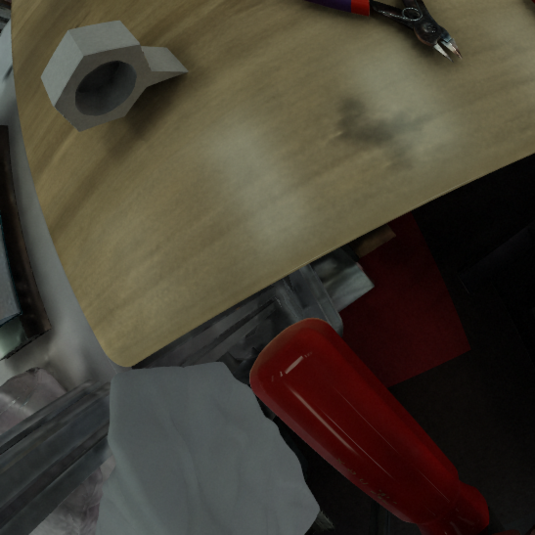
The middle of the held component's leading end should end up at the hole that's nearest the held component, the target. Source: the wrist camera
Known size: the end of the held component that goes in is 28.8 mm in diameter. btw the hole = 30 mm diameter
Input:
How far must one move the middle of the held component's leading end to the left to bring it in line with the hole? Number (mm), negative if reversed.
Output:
-2.6

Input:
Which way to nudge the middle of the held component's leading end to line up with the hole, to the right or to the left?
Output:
right

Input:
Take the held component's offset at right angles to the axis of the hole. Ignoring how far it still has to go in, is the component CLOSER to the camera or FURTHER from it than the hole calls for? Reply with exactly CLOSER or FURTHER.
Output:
CLOSER

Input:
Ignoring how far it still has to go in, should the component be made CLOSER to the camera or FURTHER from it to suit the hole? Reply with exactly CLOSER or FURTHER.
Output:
FURTHER
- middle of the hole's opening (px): [106, 89]
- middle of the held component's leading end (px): [273, 339]
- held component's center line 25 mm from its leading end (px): [332, 400]
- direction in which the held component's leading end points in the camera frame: [-0.67, -0.74, -0.12]
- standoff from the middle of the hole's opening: 127.3 mm
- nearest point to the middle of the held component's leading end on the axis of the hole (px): [276, 329]
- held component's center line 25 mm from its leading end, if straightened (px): [326, 405]
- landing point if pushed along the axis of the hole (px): [85, 68]
